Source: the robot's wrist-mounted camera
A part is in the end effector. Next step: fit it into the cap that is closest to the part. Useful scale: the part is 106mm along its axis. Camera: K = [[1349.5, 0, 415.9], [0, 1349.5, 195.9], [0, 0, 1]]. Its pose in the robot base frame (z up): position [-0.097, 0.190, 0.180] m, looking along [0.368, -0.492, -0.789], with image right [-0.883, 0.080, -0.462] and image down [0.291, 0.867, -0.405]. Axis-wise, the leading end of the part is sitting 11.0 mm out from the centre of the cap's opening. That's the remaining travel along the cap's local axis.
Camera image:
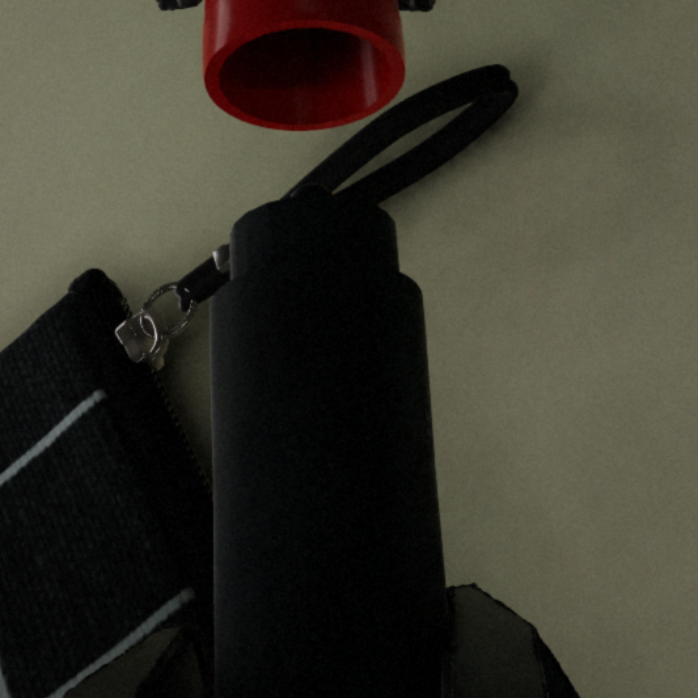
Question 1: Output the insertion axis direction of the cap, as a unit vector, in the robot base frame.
[0.00, -1.00, 0.02]

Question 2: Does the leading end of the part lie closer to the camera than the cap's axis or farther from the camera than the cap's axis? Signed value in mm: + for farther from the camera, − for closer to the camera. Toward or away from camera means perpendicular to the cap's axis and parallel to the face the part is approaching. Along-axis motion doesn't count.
1.6

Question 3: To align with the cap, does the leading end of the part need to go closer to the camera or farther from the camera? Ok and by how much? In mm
1.6 mm closer

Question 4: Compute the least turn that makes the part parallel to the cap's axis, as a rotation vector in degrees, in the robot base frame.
[0, 0, 1]

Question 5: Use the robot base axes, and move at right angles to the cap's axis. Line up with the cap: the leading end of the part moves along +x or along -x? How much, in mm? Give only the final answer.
0.9 mm -x

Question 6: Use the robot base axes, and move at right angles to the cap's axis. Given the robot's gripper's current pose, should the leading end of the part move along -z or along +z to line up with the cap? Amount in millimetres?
1.3 mm +z

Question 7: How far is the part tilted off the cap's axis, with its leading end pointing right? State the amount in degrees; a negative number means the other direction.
1
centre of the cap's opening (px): [305, 78]
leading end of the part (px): [311, 186]
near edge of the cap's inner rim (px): [302, 27]
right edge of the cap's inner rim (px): [392, 74]
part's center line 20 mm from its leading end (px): [320, 388]
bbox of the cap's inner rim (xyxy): [218, 27, 390, 124]
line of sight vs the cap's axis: 56°
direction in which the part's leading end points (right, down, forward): [-0.08, -0.88, 0.48]
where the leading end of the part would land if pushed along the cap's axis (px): [305, 87]
